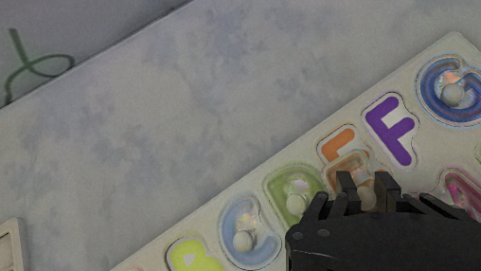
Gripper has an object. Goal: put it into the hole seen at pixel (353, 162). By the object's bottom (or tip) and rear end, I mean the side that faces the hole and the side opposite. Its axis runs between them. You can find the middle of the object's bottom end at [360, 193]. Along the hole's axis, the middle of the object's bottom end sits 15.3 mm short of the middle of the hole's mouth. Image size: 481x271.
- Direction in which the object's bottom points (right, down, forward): [0.01, 0.42, 0.91]
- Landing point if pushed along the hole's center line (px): [361, 192]
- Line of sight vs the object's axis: 13 degrees
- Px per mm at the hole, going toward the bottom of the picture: 1.6
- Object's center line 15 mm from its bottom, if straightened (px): [359, 193]

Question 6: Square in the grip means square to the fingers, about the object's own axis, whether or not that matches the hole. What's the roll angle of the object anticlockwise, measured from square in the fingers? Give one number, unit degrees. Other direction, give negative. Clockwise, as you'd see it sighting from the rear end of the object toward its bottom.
+31

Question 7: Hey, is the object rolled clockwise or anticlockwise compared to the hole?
Clockwise
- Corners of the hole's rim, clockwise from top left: [311, 147], [349, 118], [398, 179], [357, 210]
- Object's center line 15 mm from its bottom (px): [366, 191]

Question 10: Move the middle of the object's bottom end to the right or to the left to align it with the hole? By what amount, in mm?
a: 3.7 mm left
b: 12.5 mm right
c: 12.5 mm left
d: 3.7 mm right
a

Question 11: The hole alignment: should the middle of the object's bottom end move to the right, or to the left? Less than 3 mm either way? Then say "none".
Left

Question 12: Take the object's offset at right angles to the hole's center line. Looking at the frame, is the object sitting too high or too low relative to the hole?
Too low

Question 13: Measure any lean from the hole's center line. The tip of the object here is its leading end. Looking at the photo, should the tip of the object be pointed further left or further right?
It should be pointed further right.
